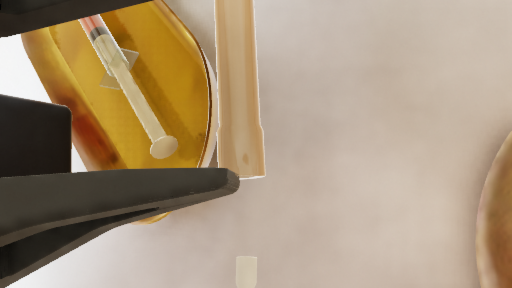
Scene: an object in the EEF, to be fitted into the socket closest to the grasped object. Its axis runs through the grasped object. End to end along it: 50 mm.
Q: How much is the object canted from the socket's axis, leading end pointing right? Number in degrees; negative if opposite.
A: 7

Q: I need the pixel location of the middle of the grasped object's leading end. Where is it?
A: (246, 256)

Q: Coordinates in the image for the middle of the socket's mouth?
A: (241, 176)

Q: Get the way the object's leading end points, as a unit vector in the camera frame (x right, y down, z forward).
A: [0.03, -0.99, 0.10]

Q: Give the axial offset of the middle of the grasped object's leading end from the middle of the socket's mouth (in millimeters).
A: 15.4

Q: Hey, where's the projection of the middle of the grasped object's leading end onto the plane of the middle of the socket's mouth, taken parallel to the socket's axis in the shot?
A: (239, 177)
